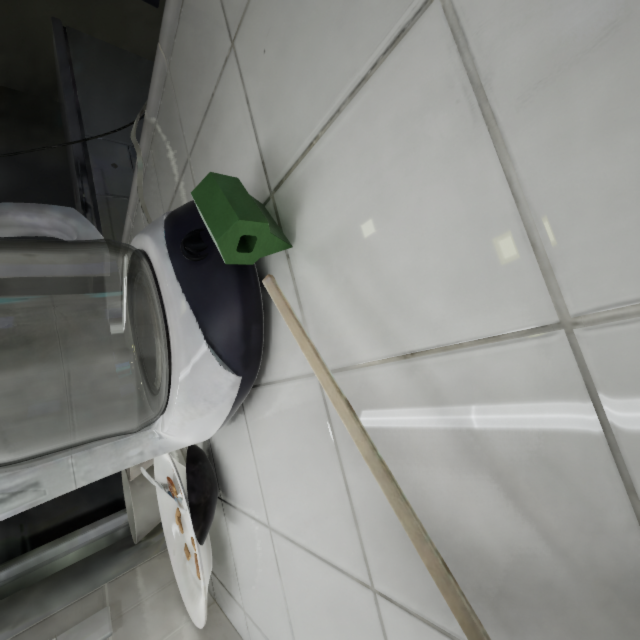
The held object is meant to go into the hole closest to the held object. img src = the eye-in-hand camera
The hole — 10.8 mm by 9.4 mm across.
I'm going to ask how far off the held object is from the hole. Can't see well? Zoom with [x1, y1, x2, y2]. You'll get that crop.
[210, 210, 320, 320]
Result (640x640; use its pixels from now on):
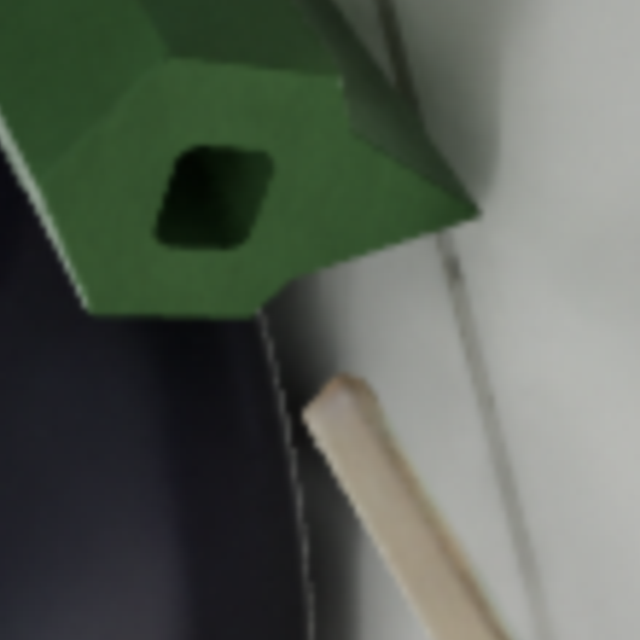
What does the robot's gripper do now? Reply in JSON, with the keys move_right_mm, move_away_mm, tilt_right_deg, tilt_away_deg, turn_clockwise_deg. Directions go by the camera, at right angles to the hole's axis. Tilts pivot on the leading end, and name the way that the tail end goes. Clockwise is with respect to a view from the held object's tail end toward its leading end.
{"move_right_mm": -0.1, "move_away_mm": -0.3, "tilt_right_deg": 0, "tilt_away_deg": 1, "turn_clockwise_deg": -22}
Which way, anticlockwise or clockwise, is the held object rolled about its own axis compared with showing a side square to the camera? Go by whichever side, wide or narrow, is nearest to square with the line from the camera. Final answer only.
Anticlockwise
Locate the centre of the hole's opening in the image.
(214, 199)
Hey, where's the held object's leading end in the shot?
(336, 400)
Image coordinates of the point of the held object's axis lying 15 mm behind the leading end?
(414, 534)
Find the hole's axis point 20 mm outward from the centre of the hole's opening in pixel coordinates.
(306, 353)
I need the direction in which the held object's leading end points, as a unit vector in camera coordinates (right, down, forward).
[-0.48, -0.75, 0.46]
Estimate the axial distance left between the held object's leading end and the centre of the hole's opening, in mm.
25
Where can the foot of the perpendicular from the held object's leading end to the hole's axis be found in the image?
(333, 399)
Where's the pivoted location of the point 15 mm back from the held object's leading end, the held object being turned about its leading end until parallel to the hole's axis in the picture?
(415, 535)
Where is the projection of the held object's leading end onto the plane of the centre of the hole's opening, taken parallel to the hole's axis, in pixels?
(217, 201)
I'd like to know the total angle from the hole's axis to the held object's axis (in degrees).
1
